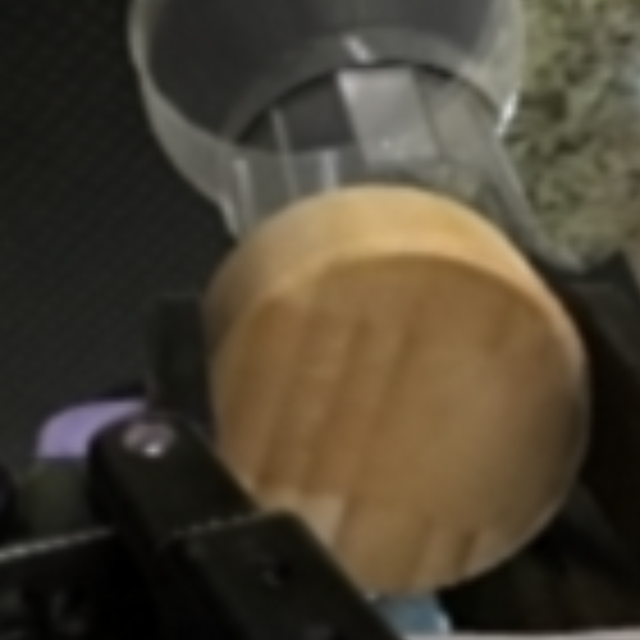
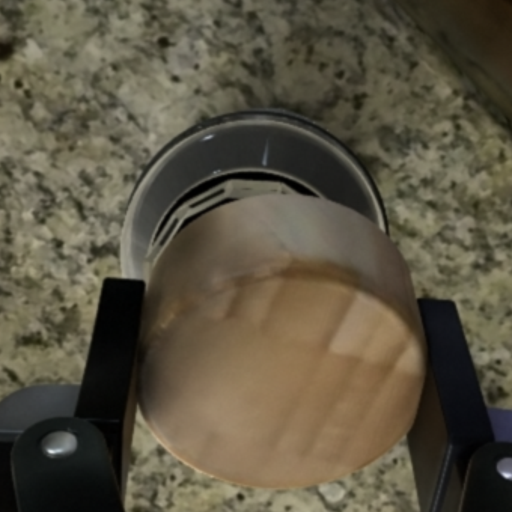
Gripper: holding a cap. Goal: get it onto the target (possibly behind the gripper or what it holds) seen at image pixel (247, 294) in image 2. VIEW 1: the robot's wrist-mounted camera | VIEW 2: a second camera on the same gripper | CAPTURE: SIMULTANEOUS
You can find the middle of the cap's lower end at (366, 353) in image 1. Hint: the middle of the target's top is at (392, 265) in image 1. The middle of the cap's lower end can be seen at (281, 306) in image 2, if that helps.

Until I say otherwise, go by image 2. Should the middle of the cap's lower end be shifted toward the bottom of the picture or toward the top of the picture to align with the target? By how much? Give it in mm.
Down, 1 mm
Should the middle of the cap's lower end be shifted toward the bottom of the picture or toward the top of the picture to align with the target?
Down
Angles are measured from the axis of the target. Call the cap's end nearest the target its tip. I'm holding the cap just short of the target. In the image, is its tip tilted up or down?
Up
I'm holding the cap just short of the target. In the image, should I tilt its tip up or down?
Down
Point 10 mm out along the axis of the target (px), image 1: (407, 315)
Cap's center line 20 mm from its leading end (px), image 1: (393, 419)
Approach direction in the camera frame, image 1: [-0.10, -0.70, 0.71]
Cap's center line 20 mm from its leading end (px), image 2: (283, 378)
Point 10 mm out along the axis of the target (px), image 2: (245, 304)
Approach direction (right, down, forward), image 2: [-0.07, -0.12, 0.99]
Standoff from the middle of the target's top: 15 mm
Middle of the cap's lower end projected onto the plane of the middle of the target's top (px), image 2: (281, 290)
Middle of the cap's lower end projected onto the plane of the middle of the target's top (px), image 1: (346, 275)
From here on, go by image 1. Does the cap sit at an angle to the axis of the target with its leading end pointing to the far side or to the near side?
Far side
